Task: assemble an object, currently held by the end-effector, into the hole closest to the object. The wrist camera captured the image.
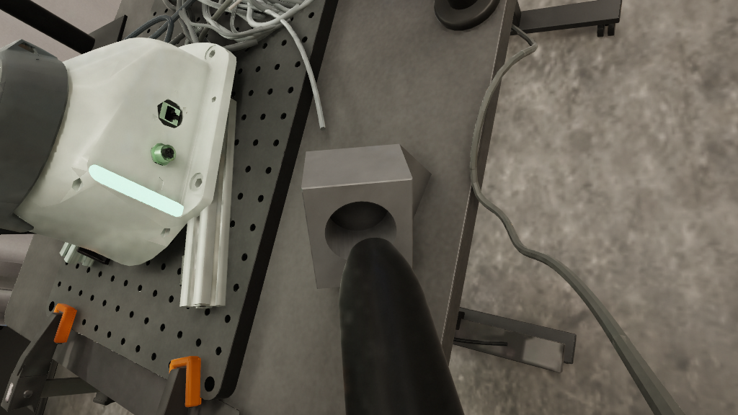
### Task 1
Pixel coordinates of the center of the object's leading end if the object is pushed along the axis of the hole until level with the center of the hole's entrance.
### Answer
(370, 238)

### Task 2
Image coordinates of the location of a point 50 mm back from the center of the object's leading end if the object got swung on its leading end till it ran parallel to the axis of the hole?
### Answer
(383, 327)

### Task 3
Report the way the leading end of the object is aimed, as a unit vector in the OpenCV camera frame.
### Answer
[-0.11, -0.52, 0.85]

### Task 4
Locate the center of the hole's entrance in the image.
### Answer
(360, 232)

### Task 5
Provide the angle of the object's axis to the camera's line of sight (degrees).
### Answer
38.4°

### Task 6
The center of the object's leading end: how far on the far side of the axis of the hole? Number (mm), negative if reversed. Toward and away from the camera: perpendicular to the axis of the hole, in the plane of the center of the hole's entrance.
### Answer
4.7

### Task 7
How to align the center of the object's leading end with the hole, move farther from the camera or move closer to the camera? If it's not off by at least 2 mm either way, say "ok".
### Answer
closer

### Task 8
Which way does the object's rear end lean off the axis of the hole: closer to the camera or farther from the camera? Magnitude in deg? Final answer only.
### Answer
farther, 1.5°

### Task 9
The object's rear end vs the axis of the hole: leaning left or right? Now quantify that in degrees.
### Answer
right, 1.4°

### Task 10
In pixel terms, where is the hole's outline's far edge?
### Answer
(364, 261)

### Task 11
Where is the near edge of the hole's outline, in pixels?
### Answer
(356, 201)

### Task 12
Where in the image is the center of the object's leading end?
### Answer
(372, 255)

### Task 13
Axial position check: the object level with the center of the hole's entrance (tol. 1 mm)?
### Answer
no

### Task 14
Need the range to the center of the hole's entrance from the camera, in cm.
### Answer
22.8 cm
